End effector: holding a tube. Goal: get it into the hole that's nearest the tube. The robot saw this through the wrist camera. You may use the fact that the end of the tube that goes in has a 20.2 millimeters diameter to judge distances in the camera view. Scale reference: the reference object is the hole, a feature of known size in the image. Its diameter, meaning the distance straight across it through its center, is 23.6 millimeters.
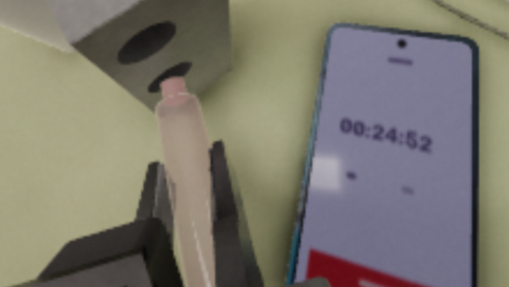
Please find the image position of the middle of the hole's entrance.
[170, 77]
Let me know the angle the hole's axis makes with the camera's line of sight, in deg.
73°
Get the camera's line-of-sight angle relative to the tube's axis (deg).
70°
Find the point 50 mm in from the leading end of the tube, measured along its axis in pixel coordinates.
[198, 203]
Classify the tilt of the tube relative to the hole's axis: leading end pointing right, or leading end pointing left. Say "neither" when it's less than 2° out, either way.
right
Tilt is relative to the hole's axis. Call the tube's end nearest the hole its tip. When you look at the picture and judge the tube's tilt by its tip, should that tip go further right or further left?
The tip should go further left.
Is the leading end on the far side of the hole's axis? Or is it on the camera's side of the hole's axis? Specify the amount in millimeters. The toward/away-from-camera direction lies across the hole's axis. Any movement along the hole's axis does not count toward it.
Hard to tell from this view: probably between 12 mm to the camera's side and 4 mm to the far side. I'd look again from closer, or from another side.
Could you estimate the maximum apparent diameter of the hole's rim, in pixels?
52 px
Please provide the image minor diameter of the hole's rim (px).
15 px
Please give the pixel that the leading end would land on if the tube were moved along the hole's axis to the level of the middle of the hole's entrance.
[168, 77]
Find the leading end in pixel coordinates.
[172, 81]
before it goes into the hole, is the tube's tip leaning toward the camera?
no
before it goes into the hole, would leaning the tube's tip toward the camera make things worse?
no
